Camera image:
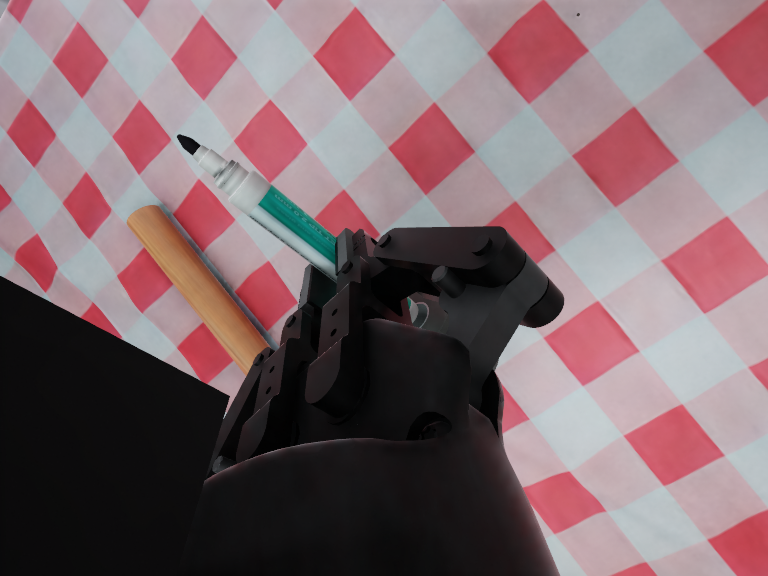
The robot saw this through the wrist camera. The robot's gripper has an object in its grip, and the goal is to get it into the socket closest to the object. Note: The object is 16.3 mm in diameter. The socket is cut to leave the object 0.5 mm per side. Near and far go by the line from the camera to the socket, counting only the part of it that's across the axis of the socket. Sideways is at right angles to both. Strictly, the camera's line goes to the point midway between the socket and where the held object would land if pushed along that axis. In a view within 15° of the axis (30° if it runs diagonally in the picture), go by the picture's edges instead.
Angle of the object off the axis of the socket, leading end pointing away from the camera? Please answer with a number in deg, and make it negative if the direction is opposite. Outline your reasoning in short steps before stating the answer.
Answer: If it were straight, the object would be seen about 54° from end-on
It's seen about 58° from end-on
Its back end leans 58 - 54 = 4° farther from the camera, so its leading end points closer to the camera
Answer: -4
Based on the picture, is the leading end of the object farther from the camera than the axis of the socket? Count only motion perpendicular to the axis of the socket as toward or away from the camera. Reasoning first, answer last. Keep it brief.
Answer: Leading end at [408, 317], socket at [413, 318]
Gap along the axis ≈ 1.6 mm
Pushed straight in, it lands at [410, 319]
Its miss has a component of 2.1 px farther from the camera
Scale that way ≈ 1.16 px/mm
Offset = 2.1 / 1.16 = 1.8 mm
Answer: Yes
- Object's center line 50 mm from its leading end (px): [334, 259]
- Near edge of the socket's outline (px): [422, 324]
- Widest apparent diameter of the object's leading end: 30 px
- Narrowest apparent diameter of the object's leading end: 16 px
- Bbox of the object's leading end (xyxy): [397, 304, 419, 330]
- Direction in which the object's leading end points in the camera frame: [0.70, 0.56, 0.45]
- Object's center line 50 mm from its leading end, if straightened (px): [337, 259]
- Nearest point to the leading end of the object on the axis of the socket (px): [411, 316]
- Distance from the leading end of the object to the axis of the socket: 2.4 mm
